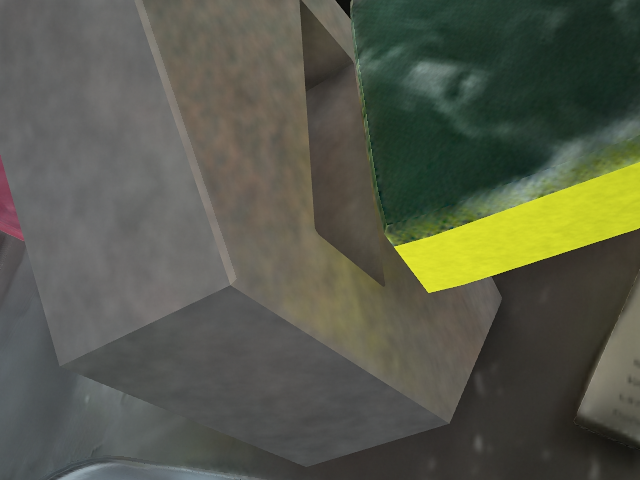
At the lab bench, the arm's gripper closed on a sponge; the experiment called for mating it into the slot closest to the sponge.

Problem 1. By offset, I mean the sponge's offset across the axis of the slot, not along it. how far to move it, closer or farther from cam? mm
farther, 3.4 mm
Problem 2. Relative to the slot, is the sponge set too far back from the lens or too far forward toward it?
Too far forward toward the lens, 3.4 mm.
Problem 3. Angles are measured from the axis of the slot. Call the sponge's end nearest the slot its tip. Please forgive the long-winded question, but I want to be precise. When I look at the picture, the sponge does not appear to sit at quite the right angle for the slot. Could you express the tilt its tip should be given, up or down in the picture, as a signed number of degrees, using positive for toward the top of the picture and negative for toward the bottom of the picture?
-5°
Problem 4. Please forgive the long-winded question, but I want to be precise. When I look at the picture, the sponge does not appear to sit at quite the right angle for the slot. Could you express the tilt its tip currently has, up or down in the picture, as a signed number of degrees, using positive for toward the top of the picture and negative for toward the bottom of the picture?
+5°
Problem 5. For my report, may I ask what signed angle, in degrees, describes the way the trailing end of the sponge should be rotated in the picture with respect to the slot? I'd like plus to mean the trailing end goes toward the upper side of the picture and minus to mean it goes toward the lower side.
+5°
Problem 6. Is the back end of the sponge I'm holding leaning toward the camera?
No.
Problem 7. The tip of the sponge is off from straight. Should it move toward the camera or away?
away
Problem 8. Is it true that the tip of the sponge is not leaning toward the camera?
No
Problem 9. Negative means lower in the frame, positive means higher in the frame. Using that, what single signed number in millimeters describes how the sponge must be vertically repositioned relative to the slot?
+5.7 mm
